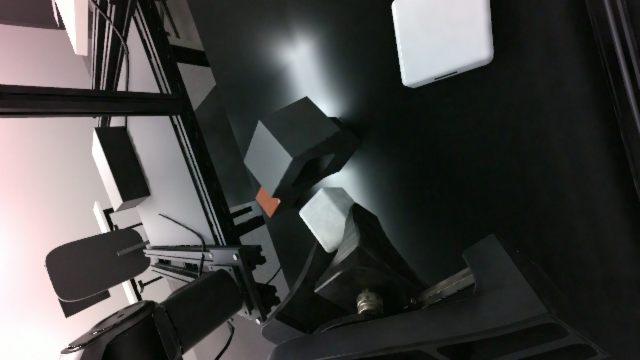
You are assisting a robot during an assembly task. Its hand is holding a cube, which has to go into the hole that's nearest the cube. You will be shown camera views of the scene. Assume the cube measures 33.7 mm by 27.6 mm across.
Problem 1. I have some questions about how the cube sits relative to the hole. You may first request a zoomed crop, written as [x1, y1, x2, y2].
[230, 130, 360, 260]
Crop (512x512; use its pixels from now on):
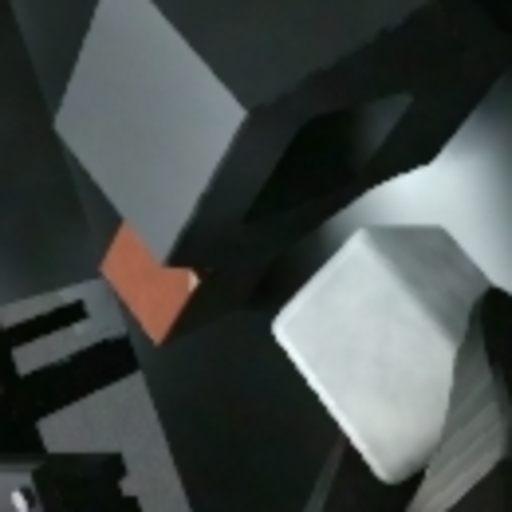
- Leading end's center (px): (356, 268)
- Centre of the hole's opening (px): (331, 156)
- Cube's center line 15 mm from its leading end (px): (406, 331)
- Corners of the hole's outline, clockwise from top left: (304, 119), (420, 88), (351, 184), (236, 228)
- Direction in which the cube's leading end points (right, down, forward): [-0.60, -0.72, 0.35]
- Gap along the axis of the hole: 20.0 mm
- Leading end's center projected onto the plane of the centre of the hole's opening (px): (290, 191)
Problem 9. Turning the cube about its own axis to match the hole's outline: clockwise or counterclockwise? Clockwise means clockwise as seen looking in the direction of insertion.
Counterclockwise
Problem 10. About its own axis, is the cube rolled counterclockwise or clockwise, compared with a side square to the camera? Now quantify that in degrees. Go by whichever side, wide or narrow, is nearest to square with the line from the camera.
24° counterclockwise
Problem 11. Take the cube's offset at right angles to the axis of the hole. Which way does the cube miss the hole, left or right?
left
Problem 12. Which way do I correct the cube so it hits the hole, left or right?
right
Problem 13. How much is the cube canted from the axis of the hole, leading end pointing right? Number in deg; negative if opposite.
1
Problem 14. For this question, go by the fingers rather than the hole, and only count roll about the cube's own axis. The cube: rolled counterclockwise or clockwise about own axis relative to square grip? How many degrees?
9° clockwise
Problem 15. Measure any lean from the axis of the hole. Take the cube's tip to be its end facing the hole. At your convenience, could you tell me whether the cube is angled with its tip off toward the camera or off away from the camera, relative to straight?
Away
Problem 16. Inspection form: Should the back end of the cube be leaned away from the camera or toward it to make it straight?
The back end should be leaned 4° away from the camera.
